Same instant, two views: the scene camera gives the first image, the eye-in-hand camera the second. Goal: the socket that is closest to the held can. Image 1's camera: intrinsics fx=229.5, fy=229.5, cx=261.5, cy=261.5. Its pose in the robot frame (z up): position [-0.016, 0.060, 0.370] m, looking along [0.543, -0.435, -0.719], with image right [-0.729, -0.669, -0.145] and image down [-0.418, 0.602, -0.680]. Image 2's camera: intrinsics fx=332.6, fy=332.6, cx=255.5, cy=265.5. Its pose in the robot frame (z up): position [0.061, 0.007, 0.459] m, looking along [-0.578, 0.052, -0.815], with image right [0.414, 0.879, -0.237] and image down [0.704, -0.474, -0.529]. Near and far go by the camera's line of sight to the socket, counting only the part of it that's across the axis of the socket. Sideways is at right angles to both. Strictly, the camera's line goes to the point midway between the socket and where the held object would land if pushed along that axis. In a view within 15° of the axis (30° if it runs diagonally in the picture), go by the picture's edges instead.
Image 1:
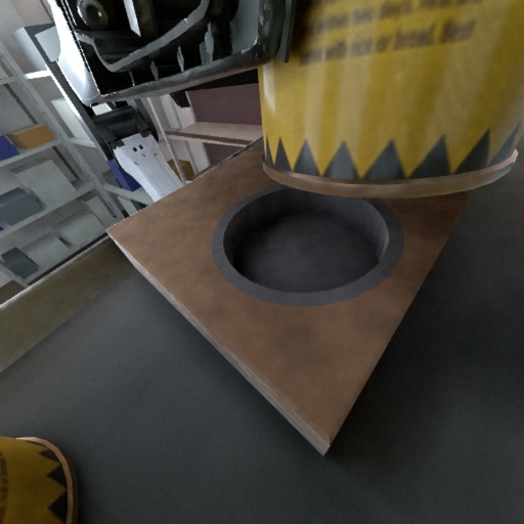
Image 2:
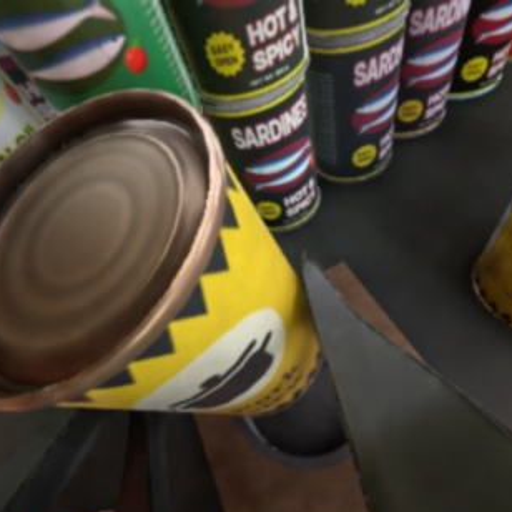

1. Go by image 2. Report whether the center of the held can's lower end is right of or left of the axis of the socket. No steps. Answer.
Left
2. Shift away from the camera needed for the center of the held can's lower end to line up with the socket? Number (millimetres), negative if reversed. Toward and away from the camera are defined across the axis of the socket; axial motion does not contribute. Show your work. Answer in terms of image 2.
Image 2: lower end at [253, 339], socket at [301, 379]
Image 1: lower end at [367, 157], socket at [300, 227]
Let g be the gap along the axis, d the offset away from image 2's camera, and s the offset to the right in image 2
s ≈ -7.9 mm
In image 2 it looks 20.4 mm out along the axis: 0.26 g + 0.96 d + 0.1 s = 20.4
In image 1 it looks 16.8 mm out along the axis: 0.78 g - 0.34 d - 0.52 s = 16.8
Solving: g = 23.2 mm, d = 15.8 mm
So: -15.8
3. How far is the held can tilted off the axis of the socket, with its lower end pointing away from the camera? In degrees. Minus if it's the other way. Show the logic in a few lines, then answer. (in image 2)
Lower end at [253, 339]
50 mm back along its center line: [184, 296]
If it were straight, that would be at [205, 269]
The difference has a component of 10.1 px towards the camera
At about 3.15 px/mm, that's 10.1 / 3.15 = 3.2 mm
Its top leans asin(3.2 / 50) = 4° that way, so its lower end points away from the camera
So: 4
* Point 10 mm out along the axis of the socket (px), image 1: [299, 202]
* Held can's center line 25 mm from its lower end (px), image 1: [390, 17]
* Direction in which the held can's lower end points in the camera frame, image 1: [0.10, 0.79, 0.60]
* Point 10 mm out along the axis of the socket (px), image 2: [298, 372]
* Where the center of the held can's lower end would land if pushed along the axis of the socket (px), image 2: [266, 357]
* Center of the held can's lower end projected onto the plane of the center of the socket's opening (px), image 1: [354, 228]
